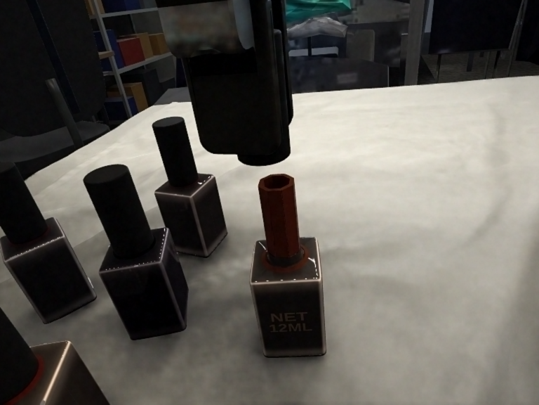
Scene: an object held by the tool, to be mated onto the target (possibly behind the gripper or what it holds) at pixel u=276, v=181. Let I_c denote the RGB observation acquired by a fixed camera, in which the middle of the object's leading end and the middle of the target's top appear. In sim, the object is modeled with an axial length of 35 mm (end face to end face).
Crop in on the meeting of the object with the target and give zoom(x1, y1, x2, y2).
zoom(200, 110, 310, 220)
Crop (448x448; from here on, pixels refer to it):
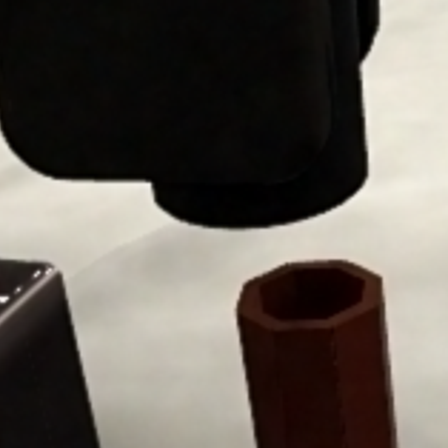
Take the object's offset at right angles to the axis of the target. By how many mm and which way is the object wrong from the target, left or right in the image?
2.8 mm left
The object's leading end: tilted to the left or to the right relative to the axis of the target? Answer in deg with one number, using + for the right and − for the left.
-1
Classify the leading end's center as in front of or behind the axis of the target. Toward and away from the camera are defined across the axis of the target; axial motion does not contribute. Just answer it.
in front
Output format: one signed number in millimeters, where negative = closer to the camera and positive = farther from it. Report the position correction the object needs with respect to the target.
2.8
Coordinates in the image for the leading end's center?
[260, 182]
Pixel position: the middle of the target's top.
[309, 293]
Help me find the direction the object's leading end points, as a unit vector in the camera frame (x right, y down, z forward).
[0.10, 0.85, 0.52]
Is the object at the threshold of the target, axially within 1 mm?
no
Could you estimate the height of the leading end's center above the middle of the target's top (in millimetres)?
11.6 mm
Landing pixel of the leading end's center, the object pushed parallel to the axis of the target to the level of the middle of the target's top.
[278, 313]
